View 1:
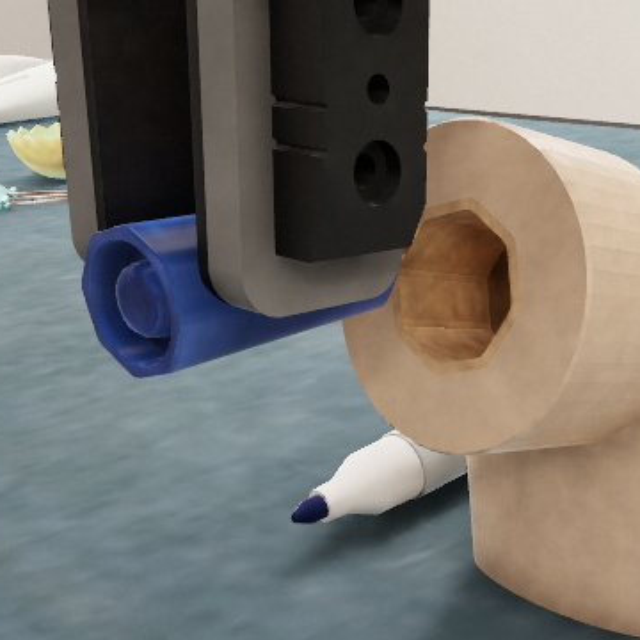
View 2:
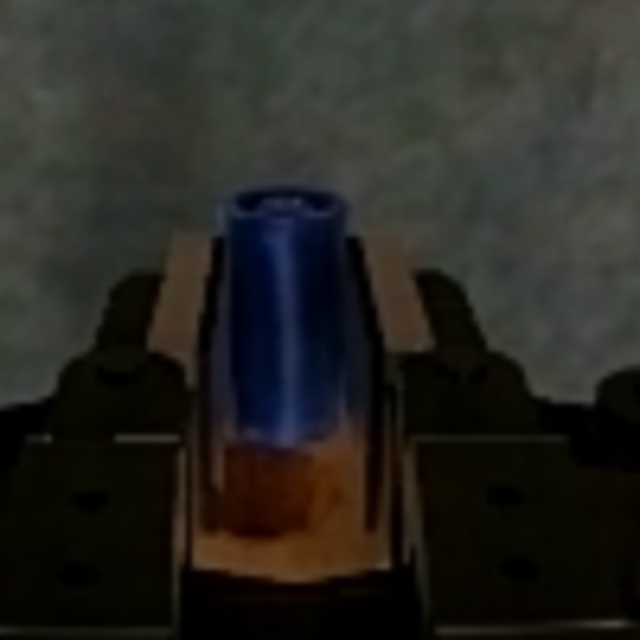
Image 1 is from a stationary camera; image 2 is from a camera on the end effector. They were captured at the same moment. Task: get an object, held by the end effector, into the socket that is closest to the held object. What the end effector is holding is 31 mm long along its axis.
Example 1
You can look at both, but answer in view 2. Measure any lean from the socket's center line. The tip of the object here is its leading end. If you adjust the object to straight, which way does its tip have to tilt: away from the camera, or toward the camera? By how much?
Away from the camera, 14 degrees

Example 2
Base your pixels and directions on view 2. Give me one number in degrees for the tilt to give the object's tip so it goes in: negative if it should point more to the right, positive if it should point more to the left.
+4°

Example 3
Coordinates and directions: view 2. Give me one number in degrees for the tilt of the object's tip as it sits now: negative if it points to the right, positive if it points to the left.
-4°

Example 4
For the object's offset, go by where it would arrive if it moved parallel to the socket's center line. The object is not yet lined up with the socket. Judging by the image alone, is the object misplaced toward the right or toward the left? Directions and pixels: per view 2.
Toward the right

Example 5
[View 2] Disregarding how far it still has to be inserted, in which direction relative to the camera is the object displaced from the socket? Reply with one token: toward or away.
toward

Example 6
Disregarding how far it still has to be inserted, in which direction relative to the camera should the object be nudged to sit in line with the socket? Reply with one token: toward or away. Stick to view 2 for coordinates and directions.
away

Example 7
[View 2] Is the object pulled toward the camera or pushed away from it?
pulled
